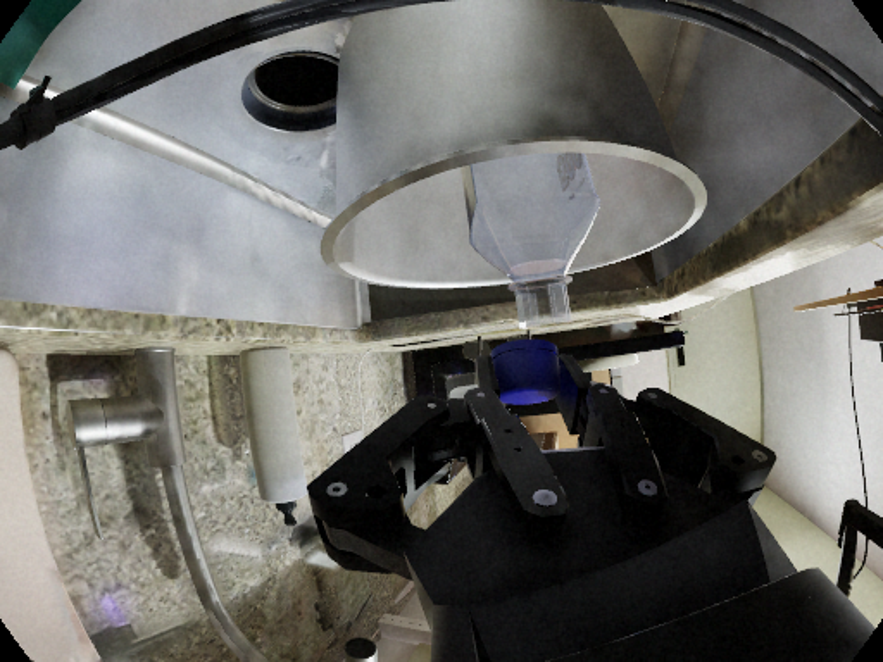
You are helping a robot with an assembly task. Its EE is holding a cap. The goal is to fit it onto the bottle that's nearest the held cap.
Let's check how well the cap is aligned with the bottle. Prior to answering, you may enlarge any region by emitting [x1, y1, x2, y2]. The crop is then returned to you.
[430, 310, 610, 490]
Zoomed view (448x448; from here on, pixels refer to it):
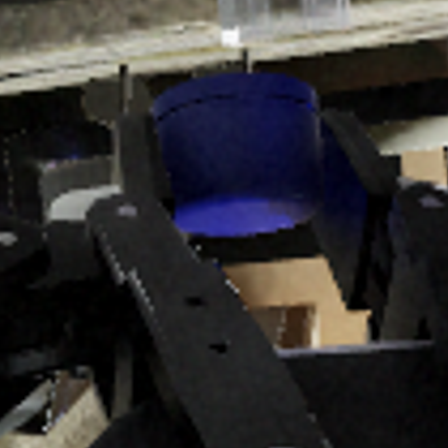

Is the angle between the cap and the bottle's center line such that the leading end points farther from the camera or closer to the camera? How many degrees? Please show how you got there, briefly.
If it were straight, the cap would be seen about 90° from end-on
It's seen about 69° from end-on
Its back end leans 90 - 69 = 21° closer to the camera, so its leading end points farther from the camera
So: Farther, 21 degrees
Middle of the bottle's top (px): [288, 37]
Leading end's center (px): [233, 105]
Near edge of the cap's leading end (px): [227, 72]
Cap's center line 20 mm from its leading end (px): [241, 208]
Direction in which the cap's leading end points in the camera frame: [0.01, -0.91, 0.42]
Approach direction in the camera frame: [-0.11, -0.99, 0.08]
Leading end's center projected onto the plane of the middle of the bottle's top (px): [226, 43]
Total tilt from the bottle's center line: 21 degrees
